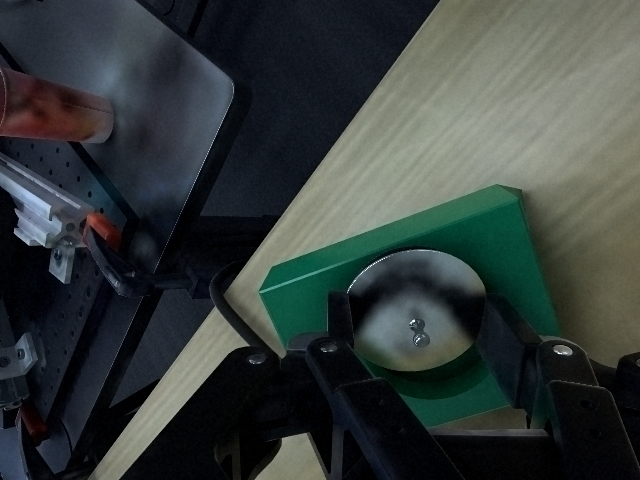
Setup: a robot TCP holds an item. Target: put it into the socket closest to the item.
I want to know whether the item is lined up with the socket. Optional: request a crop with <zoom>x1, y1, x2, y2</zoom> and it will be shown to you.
<zoom>240, 100, 620, 480</zoom>
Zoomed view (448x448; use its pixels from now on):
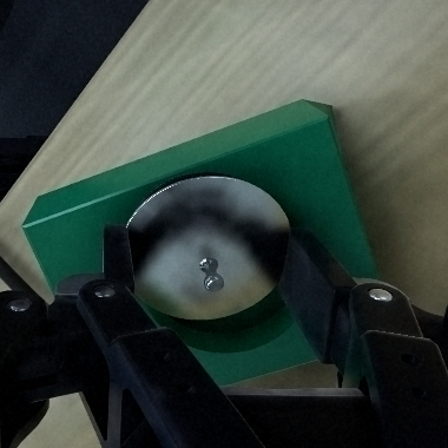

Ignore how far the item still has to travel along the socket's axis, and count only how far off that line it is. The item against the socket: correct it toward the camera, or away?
away

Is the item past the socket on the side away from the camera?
No

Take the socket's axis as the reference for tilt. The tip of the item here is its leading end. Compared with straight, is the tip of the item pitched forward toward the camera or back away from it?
The tip is pitched forward toward the camera.
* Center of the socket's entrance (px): (225, 279)
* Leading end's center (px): (201, 238)
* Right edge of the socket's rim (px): (310, 260)
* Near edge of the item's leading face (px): (183, 174)
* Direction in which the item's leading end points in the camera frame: [0.01, -0.44, 0.90]
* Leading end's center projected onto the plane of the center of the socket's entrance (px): (199, 232)
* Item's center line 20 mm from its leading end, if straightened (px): (208, 267)
